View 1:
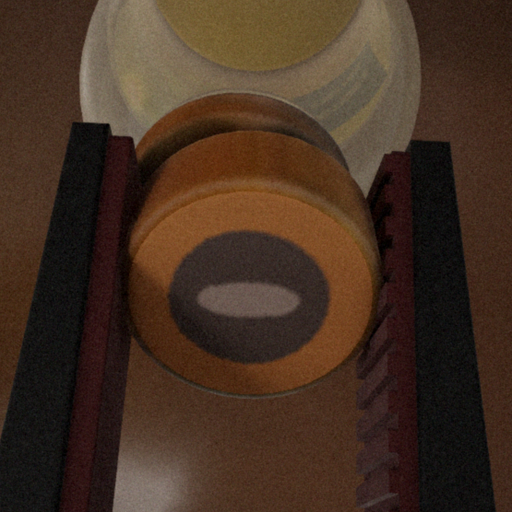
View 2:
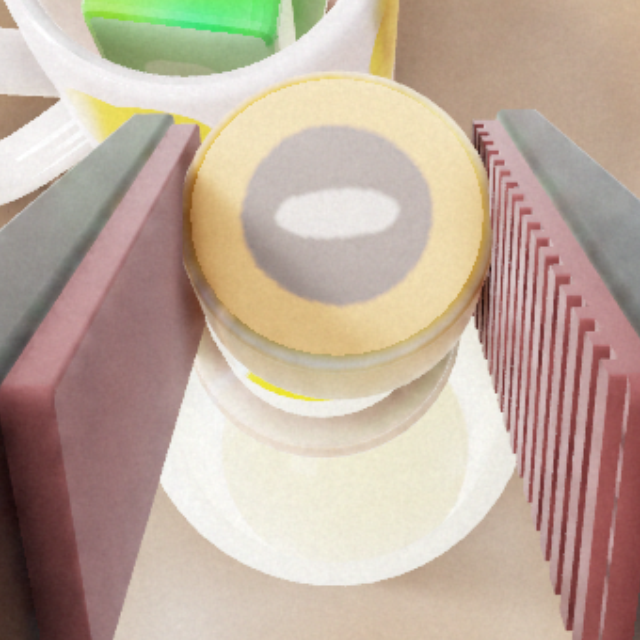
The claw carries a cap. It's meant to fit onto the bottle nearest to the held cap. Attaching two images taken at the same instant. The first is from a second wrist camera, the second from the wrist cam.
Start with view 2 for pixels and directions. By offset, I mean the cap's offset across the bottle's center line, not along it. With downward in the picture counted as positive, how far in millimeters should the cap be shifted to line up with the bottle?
+3.3 mm
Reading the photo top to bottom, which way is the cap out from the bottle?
Toward the top
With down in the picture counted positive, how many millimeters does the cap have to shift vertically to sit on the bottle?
3.3 mm
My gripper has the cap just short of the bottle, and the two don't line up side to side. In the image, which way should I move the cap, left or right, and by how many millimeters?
Left, 2.3 mm
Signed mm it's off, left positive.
-2.3 mm
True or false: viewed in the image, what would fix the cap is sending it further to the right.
False
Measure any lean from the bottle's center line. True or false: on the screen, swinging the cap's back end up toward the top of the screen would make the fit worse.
True
